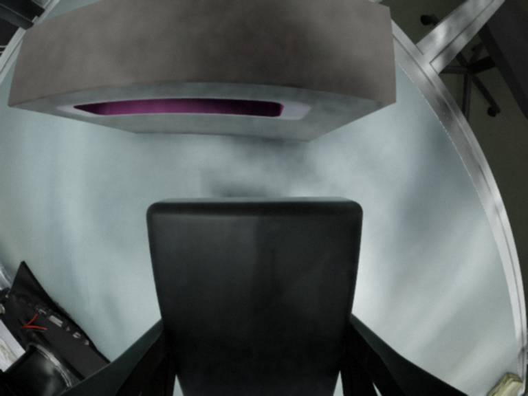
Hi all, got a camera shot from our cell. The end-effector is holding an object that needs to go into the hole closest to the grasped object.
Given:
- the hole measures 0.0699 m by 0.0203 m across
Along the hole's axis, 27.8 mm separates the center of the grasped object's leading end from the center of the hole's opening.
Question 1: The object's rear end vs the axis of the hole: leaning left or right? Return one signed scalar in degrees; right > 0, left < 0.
5
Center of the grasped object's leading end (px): [253, 199]
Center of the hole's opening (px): [170, 106]
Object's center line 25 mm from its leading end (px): [255, 271]
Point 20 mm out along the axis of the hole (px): [165, 169]
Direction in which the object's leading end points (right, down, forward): [-0.01, -0.99, -0.13]
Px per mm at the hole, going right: 3.1
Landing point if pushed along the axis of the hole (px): [260, 112]
